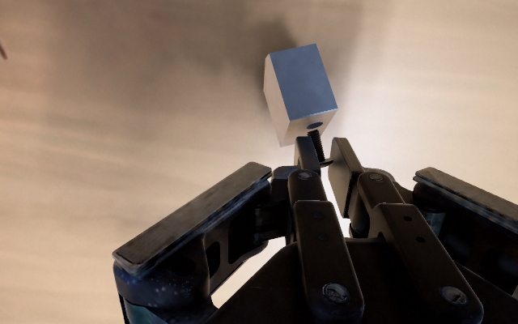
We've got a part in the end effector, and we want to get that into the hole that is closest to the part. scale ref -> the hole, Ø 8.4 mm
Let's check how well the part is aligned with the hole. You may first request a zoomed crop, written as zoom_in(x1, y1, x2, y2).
zoom_in(270, 90, 370, 190)
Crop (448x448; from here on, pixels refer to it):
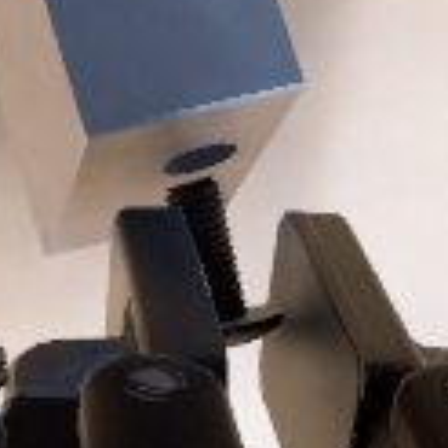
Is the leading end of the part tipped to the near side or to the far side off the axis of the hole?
Near side
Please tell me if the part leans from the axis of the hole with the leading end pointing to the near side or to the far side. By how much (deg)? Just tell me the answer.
18.5° to the near side
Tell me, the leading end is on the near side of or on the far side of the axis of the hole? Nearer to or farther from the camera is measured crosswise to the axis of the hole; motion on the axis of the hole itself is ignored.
Near side
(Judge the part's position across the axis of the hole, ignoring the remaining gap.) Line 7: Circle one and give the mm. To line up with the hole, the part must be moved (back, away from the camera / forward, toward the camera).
Back, away from the camera, 4 mm
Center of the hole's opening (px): x=200, y=159
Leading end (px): x=189, y=180
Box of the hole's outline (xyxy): [162, 143, 237, 175]
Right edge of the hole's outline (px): x=237, y=147
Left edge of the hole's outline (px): x=162, y=171
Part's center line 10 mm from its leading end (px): x=209, y=271
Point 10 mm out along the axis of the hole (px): x=227, y=243
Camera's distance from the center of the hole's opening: 17.6 cm
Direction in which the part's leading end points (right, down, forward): [-0.23, -0.97, -0.10]
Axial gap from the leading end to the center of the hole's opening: 3 mm
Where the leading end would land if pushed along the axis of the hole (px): x=181, y=154
